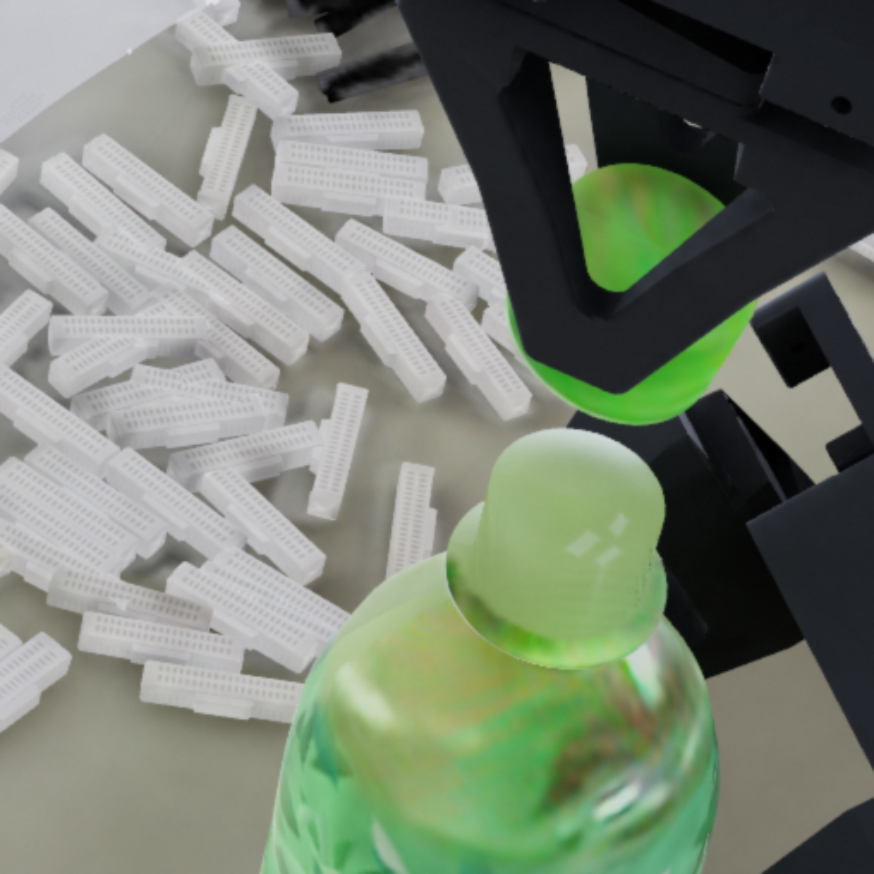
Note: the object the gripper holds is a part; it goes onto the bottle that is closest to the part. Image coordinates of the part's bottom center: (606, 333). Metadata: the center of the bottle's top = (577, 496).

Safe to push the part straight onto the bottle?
No. Tilt the part's tail end 13° to the left, pivoting on its bottom. Shift the part 0.002 m to the right and 0.007 m nearer to the camera. Then slide it straight on.
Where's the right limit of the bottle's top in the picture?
(664, 521)
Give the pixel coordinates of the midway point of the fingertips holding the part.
(615, 295)
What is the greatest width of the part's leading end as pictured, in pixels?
226 px
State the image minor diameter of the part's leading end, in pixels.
160 px
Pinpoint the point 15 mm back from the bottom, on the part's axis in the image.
(652, 267)
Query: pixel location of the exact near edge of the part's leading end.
(582, 414)
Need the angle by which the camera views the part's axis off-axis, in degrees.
45°
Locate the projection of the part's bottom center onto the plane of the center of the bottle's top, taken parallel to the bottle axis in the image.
(572, 453)
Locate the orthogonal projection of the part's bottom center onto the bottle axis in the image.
(613, 376)
